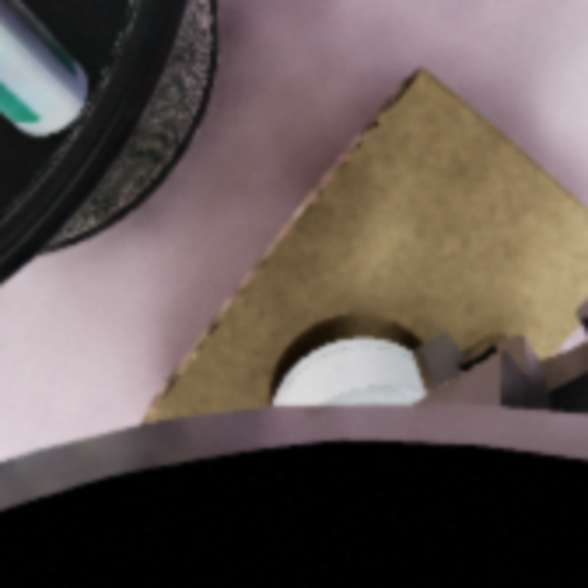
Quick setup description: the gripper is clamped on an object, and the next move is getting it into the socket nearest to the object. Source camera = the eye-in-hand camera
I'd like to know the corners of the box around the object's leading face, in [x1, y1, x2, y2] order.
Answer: [271, 338, 445, 496]
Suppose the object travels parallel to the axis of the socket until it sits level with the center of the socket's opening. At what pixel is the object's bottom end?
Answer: [357, 412]
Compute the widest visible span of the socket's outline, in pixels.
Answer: 175 px
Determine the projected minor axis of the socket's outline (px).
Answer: 167 px
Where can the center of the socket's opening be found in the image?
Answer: [356, 400]
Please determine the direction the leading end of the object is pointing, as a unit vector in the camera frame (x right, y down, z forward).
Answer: [-0.09, -0.51, 0.86]
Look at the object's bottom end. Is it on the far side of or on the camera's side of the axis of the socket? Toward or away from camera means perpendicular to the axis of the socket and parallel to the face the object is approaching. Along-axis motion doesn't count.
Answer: far side
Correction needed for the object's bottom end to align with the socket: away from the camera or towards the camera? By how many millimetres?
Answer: towards, 2.1 mm
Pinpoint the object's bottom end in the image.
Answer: [359, 420]
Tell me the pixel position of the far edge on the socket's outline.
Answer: [378, 479]
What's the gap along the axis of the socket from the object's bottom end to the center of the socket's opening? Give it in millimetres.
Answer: Hard to tell when looking along the axis: roughly 0 to 15 mm. A look from the side would help.
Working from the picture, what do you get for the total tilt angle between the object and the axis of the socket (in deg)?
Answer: 10°
